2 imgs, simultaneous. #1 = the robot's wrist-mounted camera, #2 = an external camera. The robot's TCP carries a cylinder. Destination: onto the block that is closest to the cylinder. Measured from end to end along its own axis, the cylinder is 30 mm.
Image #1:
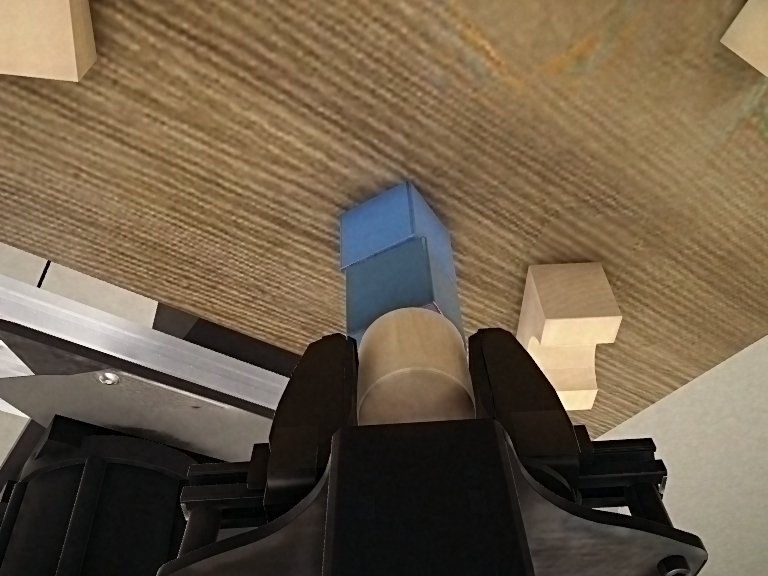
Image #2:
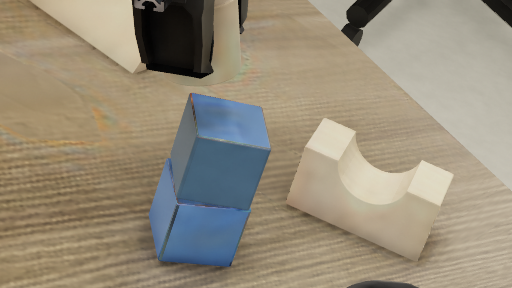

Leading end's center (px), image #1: (411, 353)
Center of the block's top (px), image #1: (409, 346)
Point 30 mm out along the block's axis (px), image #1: (416, 429)
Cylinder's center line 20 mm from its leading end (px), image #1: (414, 395)
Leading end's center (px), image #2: (201, 69)
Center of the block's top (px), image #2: (230, 119)
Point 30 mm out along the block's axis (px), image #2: (253, 53)
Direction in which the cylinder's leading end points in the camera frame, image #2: [0.05, 0.88, 0.48]
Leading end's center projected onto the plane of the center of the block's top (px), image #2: (190, 103)
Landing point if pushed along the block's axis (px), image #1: (407, 311)
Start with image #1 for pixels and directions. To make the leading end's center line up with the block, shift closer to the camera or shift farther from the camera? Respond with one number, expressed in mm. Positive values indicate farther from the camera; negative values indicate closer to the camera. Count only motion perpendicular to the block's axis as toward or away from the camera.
16.2
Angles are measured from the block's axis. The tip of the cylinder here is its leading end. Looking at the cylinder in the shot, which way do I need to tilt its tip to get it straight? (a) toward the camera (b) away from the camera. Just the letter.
a
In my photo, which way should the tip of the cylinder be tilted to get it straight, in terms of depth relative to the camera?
Toward the camera
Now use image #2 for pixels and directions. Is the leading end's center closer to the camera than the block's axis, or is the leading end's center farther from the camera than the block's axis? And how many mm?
2.4 mm farther
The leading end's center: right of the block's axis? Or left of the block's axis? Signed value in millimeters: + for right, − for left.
-16.0
